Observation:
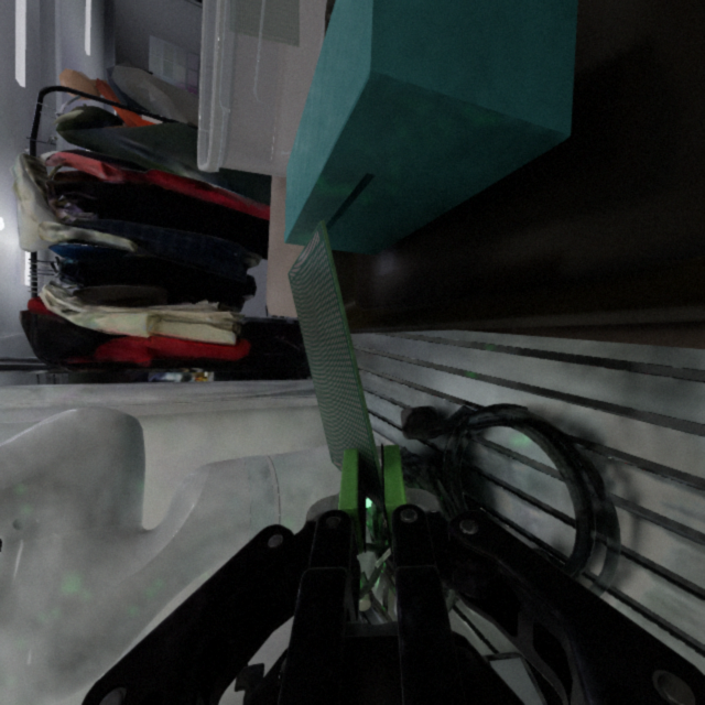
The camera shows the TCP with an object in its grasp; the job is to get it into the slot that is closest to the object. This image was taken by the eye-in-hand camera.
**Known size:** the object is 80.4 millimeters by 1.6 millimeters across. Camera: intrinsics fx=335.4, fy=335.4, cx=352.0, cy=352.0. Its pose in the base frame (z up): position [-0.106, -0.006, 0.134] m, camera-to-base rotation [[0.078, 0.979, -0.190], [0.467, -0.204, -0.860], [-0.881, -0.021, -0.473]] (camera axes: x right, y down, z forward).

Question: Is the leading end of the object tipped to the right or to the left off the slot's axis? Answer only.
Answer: Left

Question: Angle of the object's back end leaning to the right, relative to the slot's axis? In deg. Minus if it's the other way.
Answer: 15

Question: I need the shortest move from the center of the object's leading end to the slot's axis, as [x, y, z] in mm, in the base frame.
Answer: [1.6, 6.4, -17.1]

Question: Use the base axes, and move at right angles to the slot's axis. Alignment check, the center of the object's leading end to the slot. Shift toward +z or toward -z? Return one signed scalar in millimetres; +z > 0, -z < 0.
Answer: -17.1

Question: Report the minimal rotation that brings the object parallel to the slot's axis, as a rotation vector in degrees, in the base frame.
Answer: [-3, -13, -6]

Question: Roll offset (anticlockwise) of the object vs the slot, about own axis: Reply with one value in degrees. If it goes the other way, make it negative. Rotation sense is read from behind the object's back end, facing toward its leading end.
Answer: -1

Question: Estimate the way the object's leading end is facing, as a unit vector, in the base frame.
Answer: [-0.96, 0.14, 0.24]

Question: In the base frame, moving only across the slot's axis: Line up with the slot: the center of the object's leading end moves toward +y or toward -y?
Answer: +y

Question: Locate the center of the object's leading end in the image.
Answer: (301,252)

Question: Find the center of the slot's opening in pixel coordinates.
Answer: (340,212)

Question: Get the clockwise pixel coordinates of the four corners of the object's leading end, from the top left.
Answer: (320,220), (324,220), (290,273), (287,273)

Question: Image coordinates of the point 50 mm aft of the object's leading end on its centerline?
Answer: (324,350)

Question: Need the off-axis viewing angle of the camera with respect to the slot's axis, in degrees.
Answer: 69 deg

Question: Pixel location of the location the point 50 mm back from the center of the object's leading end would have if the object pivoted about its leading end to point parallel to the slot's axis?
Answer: (298,353)

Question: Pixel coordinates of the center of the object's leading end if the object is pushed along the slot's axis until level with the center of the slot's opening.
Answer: (303,209)
